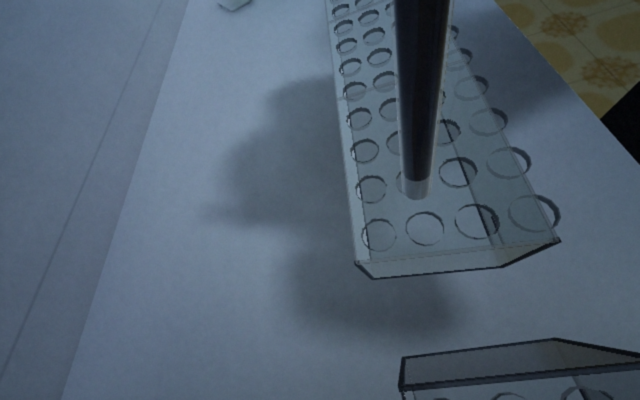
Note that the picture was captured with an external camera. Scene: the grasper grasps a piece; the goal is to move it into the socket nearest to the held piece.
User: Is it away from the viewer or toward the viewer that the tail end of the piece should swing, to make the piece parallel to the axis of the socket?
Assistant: toward
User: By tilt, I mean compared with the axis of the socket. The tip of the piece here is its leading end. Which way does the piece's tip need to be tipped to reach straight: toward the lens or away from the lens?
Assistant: Away from the lens, by 7°.
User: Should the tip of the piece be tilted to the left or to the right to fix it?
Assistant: The tip should be tilted to the left.
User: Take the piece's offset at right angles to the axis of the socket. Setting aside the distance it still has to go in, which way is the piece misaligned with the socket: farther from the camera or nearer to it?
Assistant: Nearer
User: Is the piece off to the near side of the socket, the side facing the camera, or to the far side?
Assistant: near
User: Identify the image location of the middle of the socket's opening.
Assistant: (412, 180)
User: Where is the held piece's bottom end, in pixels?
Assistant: (416, 190)
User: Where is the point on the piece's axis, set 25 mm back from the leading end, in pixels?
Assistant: (417, 141)
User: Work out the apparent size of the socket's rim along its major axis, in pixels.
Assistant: 33
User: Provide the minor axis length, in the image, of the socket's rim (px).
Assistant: 27
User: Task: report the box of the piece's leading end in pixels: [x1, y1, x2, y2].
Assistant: [402, 179, 430, 201]
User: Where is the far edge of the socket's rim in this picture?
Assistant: (413, 166)
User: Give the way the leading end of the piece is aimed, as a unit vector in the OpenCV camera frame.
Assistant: [0.32, 0.50, 0.81]
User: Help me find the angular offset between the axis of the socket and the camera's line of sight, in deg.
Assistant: 28
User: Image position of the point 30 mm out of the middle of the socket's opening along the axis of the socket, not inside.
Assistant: (415, 127)
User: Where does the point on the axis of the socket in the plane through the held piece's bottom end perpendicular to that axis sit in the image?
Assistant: (412, 178)
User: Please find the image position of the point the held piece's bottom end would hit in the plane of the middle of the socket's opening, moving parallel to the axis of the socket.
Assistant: (416, 192)
